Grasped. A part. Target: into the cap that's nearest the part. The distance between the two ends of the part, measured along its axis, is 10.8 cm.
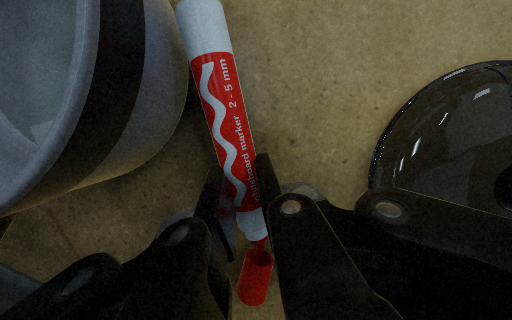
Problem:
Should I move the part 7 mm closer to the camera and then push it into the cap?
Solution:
No. That move goes the wrong way. Tilt the part's back end 24.0° right and 10.9° farther from the camera, pivoting on its leading end. Move the part 7 mm farther from the camera. Then slide it straight in.
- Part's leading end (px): [261, 248]
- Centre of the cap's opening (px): [259, 257]
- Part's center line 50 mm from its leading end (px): [237, 157]
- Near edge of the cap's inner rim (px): [257, 265]
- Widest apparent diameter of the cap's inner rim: 24 px
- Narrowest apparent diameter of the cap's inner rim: 16 px
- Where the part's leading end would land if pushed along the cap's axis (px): [257, 265]
